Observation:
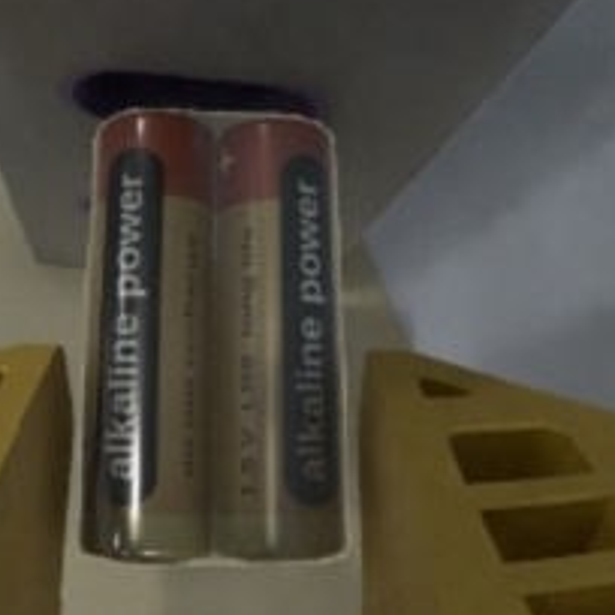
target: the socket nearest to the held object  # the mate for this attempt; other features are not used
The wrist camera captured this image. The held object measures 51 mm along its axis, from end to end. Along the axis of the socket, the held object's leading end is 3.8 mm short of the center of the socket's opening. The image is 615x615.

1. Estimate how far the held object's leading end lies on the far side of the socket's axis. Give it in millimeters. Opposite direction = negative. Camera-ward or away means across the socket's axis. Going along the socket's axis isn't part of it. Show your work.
Leading end at [217, 125], socket at [194, 106]
Gap along the axis ≈ 3.8 mm
Pushed straight in, it lands at [219, 96]
Its miss has a component of 11.8 px closer to the camera
Scale that way ≈ 3.22 px/mm
Offset = 11.8 / 3.22 = 3.7 mm
=> -3.7

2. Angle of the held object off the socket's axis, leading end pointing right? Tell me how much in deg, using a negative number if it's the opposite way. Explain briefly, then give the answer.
Leading end at [217, 125]
50 mm back along its center line: [215, 557]
If it were straight, that would be at [187, 556]
The difference has a component of 27.2 px right
At about 9.54 px/mm, that's 27.2 / 9.54 = 2.9 mm
Its back end leans asin(2.9 / 50) = 3° that way, so its leading end points left
=> -3

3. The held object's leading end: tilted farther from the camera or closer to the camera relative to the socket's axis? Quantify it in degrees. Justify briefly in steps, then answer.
If it were straight, the held object would be seen about 68° from end-on
It's seen about 67° from end-on
Its back end leans 68 - 67 = 1° closer to the camera, so its leading end points farther from the camera
=> 1 degree farther
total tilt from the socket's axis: 3 degrees
